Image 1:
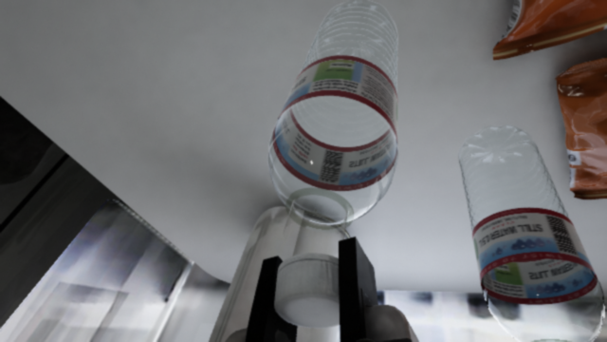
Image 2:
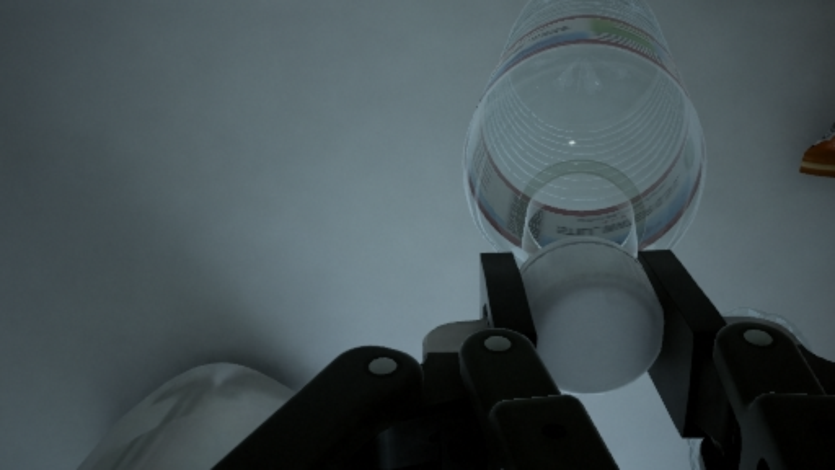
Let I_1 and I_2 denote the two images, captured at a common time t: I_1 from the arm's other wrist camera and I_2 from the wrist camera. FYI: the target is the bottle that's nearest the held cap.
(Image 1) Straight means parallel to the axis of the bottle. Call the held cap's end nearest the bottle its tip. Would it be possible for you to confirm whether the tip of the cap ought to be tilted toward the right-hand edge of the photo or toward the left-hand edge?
It ought to be tilted toward the right-hand edge.
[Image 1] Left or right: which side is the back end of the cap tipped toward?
Right
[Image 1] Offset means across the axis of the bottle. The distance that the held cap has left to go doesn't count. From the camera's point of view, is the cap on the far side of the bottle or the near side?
The far side
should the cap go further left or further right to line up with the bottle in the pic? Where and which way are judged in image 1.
further left
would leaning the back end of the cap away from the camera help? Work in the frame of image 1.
yes
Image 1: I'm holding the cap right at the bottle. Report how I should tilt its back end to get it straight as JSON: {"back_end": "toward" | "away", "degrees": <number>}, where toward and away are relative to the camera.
{"back_end": "away", "degrees": 6}
